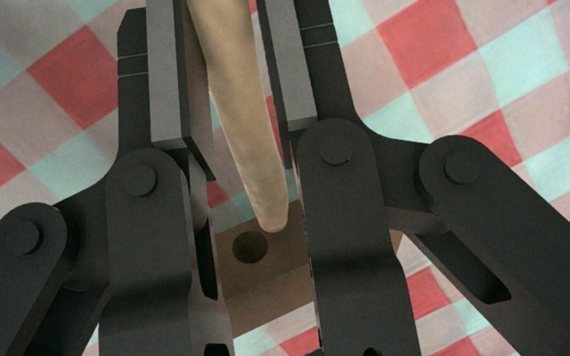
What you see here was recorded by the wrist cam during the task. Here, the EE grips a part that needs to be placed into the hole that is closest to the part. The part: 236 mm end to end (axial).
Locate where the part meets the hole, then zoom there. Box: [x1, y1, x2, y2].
[180, 120, 340, 280]
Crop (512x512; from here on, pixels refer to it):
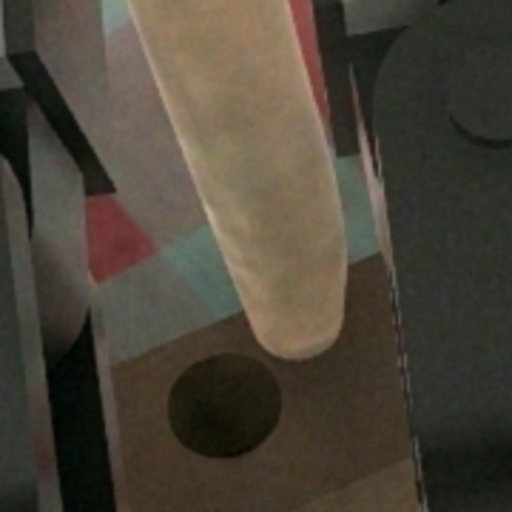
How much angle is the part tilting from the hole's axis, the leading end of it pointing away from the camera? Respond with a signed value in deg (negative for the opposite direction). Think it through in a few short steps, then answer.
If it were straight, the part would be seen about 28° from end-on
It's seen about 24° from end-on
Its back end leans 28 - 24 = 4° closer to the camera, so its leading end points farther from the camera
Answer: +4
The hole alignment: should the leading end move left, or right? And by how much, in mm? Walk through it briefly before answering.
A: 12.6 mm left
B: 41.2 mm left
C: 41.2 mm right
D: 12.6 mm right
Leading end at [297, 317], hole at [224, 404]
Gap along the axis ≈ 10.9 mm
Pushed straight in, it lands at [304, 353]
Its miss has a component of 90.0 px right
Scale that way ≈ 7.15 px/mm
Offset = 90.0 / 7.15 = 12.6 mm
Answer: A
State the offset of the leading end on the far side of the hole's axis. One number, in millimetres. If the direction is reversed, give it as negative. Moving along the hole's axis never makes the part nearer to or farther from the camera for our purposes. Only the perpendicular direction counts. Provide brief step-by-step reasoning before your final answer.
Leading end at [297, 317], hole at [224, 404]
Gap along the axis ≈ 10.9 mm
Pushed straight in, it lands at [304, 353]
Its miss has a component of 30.6 px farther from the camera
Scale that way ≈ 6.44 px/mm
Offset = 30.6 / 6.44 = 4.8 mm
Answer: +4.8
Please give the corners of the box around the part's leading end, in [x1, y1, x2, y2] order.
[251, 275, 344, 360]
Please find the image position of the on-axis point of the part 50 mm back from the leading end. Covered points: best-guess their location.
[257, 130]
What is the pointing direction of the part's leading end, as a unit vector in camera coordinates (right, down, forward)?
[0.06, 0.47, 0.88]
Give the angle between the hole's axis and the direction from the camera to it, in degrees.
26 degrees
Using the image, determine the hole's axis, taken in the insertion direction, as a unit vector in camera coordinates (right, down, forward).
[0.07, 0.54, 0.84]
